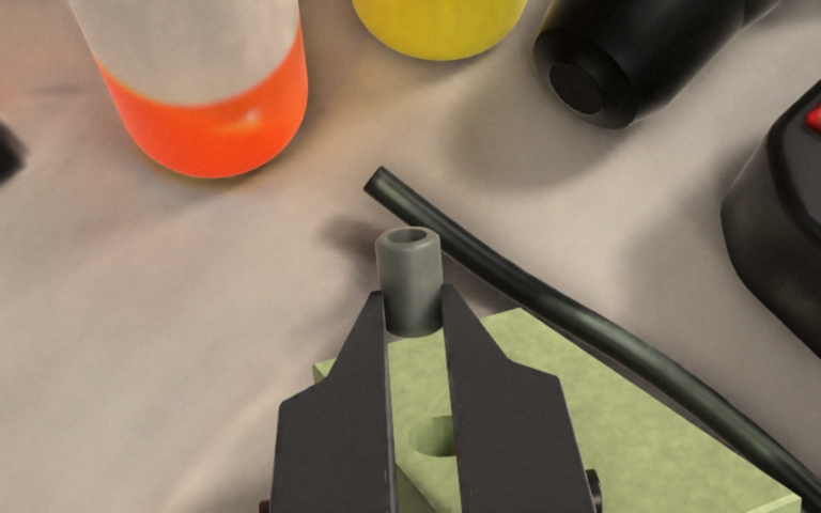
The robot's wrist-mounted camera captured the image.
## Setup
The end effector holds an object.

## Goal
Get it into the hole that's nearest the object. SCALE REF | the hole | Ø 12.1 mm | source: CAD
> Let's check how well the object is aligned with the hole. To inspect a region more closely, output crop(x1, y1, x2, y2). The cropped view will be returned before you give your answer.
crop(190, 110, 590, 510)
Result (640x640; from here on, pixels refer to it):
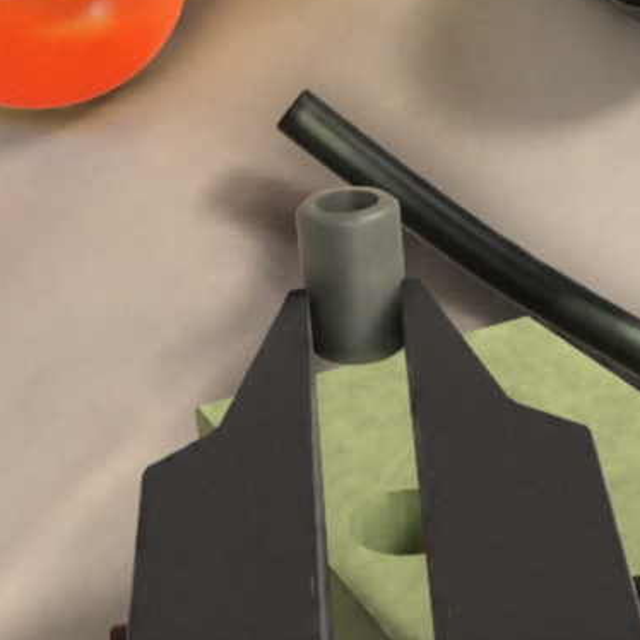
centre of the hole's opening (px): [408, 521]
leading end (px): [359, 346]
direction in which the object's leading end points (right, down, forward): [0.08, 0.93, 0.35]
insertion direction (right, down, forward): [0.08, 0.93, 0.36]
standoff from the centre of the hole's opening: 18.7 mm
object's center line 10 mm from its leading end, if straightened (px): [351, 249]
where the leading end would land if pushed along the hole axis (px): [373, 514]
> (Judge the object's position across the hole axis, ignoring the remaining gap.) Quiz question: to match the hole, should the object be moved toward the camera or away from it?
Toward it
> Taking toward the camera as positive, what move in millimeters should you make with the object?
1.7 mm
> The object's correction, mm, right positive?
3.4 mm
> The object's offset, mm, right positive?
-3.4 mm
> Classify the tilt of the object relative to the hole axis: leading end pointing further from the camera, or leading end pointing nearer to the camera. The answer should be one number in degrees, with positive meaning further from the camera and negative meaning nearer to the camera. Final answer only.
-1
